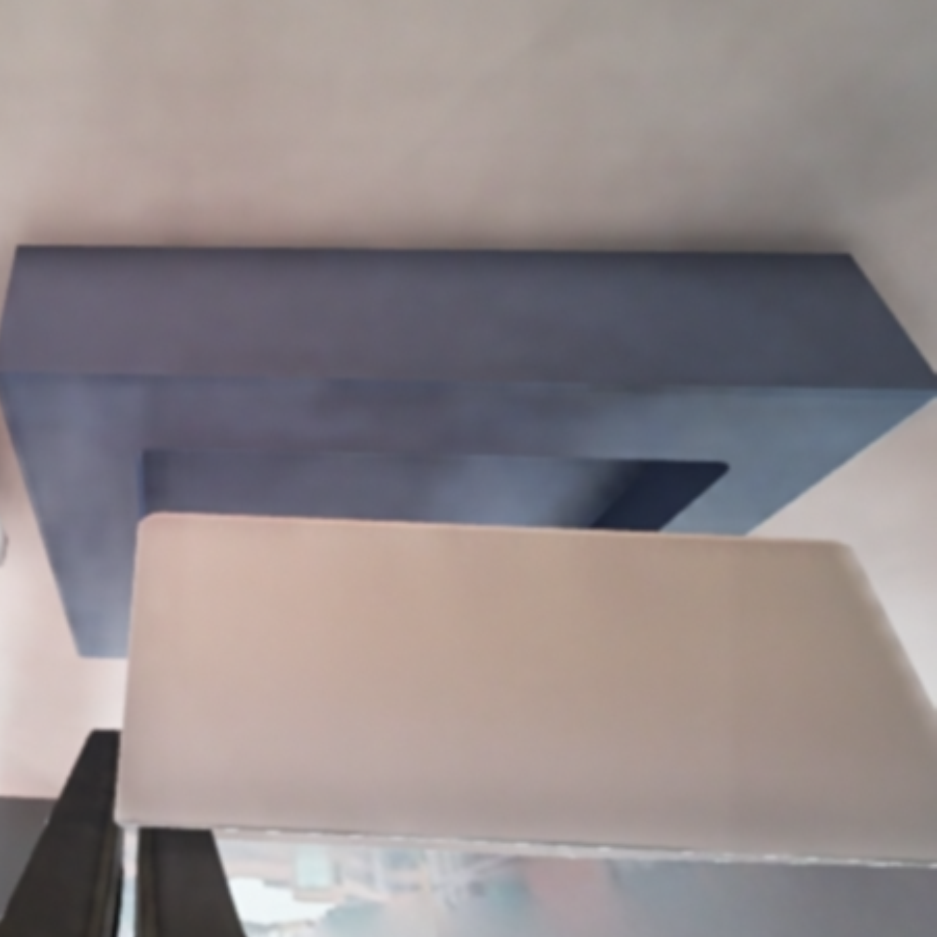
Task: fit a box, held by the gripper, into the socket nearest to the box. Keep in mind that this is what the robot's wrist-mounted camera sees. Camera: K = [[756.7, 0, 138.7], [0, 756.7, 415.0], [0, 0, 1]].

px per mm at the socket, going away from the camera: 2.1
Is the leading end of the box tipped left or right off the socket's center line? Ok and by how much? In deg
right, 1°
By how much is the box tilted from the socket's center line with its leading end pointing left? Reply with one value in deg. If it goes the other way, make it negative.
-1
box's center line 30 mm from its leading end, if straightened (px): x=423, y=821
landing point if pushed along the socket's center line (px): x=381, y=535
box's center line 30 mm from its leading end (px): x=418, y=823
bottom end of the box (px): x=393, y=617
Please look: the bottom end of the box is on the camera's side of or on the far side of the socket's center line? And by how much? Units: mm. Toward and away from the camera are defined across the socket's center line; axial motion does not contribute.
camera's side, 17 mm
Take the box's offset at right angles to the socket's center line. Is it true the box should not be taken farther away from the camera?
No
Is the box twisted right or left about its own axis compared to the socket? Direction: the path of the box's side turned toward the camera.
right
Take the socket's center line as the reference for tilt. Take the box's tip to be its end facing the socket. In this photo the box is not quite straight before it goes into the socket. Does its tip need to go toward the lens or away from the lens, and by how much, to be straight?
Away from the lens, 6°
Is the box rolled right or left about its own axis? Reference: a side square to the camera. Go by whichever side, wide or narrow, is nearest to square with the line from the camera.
right
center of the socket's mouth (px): x=367, y=574
